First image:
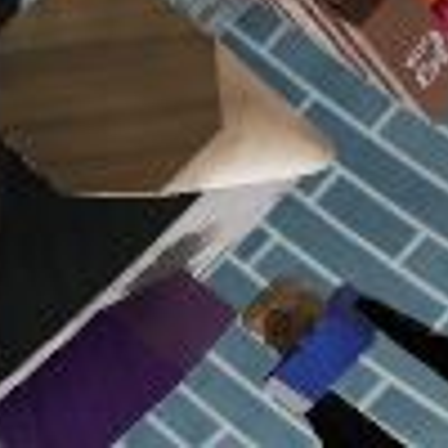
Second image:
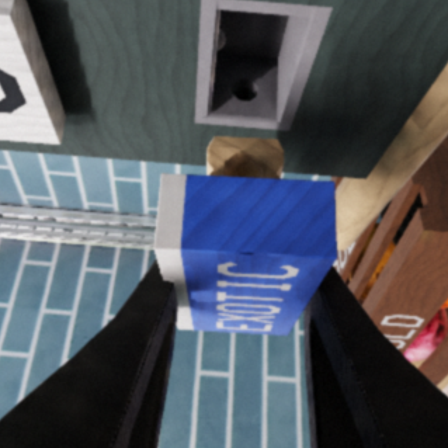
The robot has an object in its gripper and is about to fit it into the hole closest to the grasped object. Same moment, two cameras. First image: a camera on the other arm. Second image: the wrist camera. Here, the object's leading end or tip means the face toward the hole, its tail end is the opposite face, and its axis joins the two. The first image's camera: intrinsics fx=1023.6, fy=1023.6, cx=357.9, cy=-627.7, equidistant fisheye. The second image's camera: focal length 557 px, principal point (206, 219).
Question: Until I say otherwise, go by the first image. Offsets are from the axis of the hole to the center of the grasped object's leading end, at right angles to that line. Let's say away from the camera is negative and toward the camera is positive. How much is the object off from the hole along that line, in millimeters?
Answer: -18 mm
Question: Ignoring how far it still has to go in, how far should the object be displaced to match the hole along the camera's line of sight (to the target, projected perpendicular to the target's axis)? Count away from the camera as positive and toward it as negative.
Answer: -18 mm
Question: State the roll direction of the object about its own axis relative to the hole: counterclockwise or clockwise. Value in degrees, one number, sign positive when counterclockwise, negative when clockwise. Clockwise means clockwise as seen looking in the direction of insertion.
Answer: 3
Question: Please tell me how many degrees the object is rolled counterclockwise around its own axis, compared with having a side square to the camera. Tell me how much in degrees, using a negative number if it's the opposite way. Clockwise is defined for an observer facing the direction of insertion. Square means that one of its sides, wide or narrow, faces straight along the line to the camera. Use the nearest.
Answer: 12
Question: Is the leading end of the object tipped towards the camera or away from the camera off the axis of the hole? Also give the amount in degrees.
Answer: 0°
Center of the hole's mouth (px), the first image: (209, 266)
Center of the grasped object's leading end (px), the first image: (260, 295)
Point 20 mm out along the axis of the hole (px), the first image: (258, 303)
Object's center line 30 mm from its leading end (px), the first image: (331, 345)
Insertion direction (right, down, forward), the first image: [-0.79, -0.45, 0.43]
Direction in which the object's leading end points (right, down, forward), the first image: [-0.79, -0.44, 0.43]
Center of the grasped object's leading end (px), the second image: (242, 172)
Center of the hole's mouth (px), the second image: (252, 74)
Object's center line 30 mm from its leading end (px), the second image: (238, 279)
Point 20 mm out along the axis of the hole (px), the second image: (249, 143)
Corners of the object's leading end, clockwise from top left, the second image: (212, 134), (280, 137), (266, 203), (212, 200)
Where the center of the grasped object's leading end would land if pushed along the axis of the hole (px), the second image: (244, 113)
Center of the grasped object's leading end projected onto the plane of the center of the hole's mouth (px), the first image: (216, 261)
